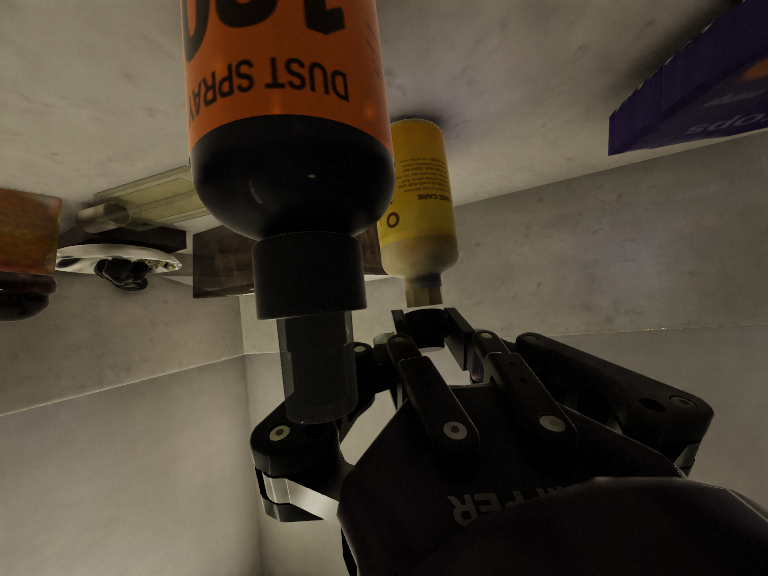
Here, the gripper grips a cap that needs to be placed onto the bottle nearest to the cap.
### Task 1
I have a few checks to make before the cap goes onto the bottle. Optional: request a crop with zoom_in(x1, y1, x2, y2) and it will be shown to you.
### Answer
zoom_in(370, 270, 470, 370)
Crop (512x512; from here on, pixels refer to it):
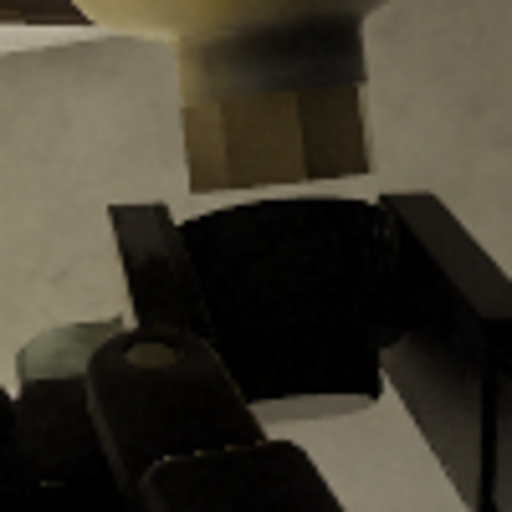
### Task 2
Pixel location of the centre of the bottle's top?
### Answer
[284, 183]
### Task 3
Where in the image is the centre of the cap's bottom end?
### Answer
[275, 232]
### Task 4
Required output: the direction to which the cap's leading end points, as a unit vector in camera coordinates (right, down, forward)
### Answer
[-0.07, -0.92, 0.38]
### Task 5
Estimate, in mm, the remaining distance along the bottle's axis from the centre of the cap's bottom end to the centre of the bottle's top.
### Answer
5.6 mm
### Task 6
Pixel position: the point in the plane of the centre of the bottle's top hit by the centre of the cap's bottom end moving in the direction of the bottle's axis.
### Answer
[269, 184]
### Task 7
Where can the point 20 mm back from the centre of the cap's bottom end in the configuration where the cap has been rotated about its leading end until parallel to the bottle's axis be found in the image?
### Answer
[297, 404]
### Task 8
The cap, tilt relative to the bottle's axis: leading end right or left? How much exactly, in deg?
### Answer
0 degrees
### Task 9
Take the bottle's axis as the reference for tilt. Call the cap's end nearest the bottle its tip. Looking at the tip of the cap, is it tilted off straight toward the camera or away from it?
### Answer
Away
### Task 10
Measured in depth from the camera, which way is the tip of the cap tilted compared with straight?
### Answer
Away from the camera
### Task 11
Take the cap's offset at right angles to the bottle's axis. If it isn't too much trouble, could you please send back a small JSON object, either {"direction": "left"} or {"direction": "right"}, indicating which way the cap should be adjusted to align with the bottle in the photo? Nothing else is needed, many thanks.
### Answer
{"direction": "right"}
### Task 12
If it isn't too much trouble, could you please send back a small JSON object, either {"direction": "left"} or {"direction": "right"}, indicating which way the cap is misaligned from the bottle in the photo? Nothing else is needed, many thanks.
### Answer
{"direction": "left"}
